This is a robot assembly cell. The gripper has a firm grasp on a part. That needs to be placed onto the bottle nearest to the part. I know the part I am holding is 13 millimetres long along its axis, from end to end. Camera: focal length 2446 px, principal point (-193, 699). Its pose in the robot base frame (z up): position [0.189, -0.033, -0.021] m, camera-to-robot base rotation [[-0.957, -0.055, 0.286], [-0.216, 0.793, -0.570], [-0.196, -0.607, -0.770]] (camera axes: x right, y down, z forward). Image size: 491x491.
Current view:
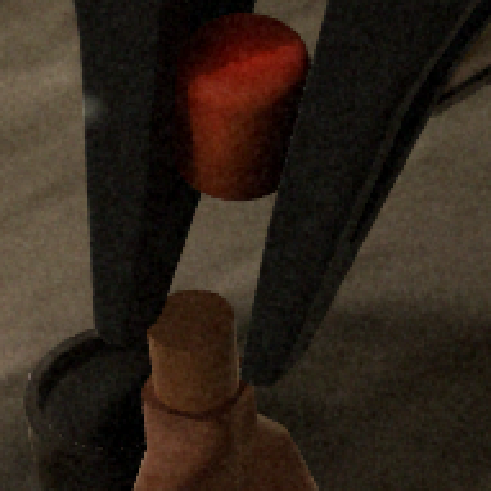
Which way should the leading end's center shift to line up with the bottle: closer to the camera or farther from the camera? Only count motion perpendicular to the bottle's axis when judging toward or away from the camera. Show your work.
Leading end at (238, 157), bottle at (190, 319)
Gap along the axis ≈ 28.3 mm
Pushed straight on, it lands at (254, 368)
Its miss has a component of 55.6 px closer to the camera
Scale that way ≈ 6.68 px/mm
Offset = 55.6 / 6.68 = 8.3 mm
Answer: Farther
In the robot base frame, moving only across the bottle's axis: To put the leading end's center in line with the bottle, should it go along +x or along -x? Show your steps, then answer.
Move right ≈ -6.2 mm, along [-0.98, -0.18, 0.00]
Move farther from the camera ≈ 8.3 mm, along [0.18, -0.98, 0.00]
x: -6.2 × -0.98 + 8.3 × 0.18 = 7.6 mm
Answer: +x
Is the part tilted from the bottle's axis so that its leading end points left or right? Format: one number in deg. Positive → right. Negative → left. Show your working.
Leading end at (238, 157)
10 mm back along its center line: (242, 81)
If it were straight, that would be at (232, 72)
The difference has a component of 9.6 px right
At about 11.11 px/mm, that's 9.6 / 11.11 = 0.9 mm
Its top leans asin(0.9 / 10) = 5° that way, so its leading end points left
Answer: -5
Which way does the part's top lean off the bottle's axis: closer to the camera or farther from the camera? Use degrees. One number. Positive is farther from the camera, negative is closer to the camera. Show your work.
If it were straight, the part would be seen about 50° from end-on
It's seen about 43° from end-on
Its top leans 50 - 43 = 7° closer to the camera, so its leading end points farther from the camera
Answer: -7
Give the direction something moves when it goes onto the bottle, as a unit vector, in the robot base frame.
[0.00, 0.00, -1.00]
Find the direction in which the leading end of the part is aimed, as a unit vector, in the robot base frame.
[0.11, -0.11, -0.99]
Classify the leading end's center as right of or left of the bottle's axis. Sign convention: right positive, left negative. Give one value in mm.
+6.2
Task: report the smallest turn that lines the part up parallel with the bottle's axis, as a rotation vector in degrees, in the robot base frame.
[7, 6, 0]
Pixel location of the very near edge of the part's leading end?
(242, 207)
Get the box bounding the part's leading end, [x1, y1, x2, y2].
[171, 107, 305, 207]
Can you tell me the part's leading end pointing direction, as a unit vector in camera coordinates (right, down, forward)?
[0.11, 0.50, 0.86]
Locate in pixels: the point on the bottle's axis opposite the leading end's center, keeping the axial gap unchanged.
(168, 109)
